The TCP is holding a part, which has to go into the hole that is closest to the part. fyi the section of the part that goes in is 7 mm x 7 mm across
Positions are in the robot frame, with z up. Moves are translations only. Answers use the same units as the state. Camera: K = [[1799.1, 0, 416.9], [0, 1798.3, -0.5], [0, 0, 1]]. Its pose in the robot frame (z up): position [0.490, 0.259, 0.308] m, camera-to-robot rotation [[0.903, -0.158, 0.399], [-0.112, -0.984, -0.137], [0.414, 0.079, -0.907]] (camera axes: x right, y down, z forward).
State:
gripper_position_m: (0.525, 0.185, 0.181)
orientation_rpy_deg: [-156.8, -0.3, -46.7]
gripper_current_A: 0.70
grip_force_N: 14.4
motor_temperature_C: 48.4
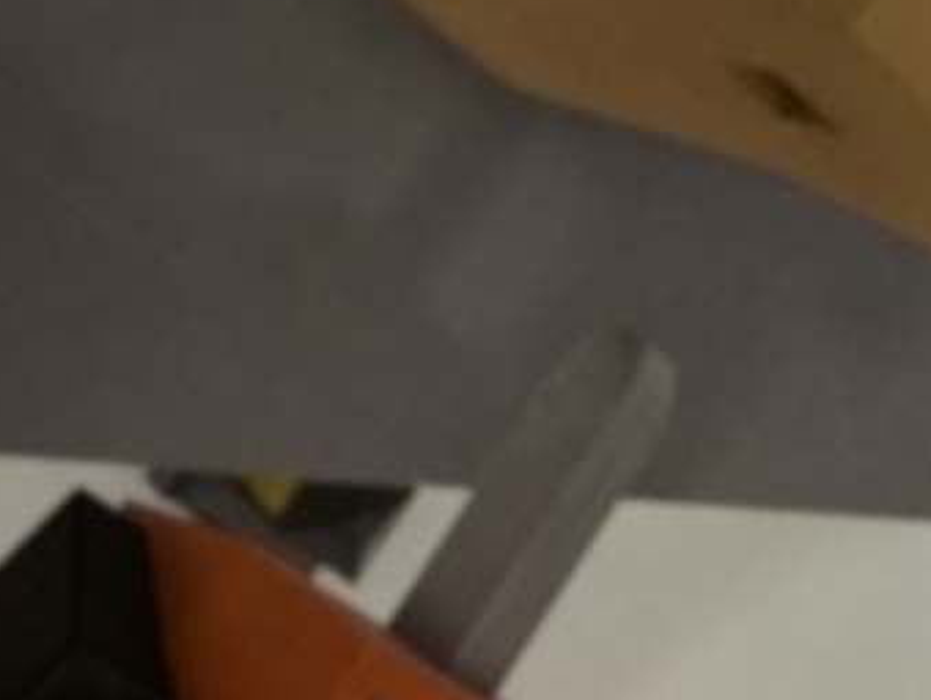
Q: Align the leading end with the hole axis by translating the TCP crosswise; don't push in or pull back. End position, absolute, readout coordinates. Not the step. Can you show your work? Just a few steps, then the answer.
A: Now at (0.525, 0.185, 0.181)
Move by (-0.001, 0.001, -0.001)
x: 0.525 - 0.001 = 0.524
y: 0.185 + 0.001 = 0.186
z: 0.181 - 0.001 = 0.180
=> (0.524, 0.186, 0.180)
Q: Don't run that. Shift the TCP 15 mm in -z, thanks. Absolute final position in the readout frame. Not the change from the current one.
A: (0.525, 0.185, 0.166)
